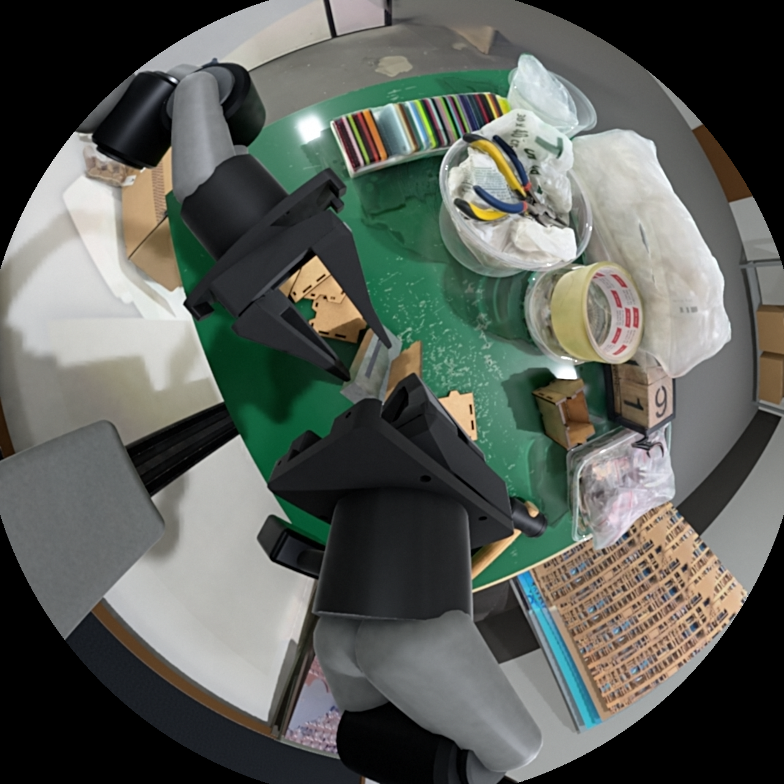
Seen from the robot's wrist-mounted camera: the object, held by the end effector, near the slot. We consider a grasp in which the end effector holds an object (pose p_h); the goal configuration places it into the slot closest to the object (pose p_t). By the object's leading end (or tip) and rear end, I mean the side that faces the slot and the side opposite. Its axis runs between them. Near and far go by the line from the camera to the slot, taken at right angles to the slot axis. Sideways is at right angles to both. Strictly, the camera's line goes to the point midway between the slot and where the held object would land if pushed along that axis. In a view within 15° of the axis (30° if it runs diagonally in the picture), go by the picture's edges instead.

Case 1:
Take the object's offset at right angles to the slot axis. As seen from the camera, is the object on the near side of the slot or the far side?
near
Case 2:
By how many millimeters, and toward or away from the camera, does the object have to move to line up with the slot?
17 mm away from the camera.
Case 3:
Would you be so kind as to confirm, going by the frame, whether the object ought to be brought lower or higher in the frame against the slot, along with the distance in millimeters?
Higher, 24 mm
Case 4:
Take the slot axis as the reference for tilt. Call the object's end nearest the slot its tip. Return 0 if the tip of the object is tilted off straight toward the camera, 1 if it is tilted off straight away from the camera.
0
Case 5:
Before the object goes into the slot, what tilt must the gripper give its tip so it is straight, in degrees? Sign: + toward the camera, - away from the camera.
-5.5°
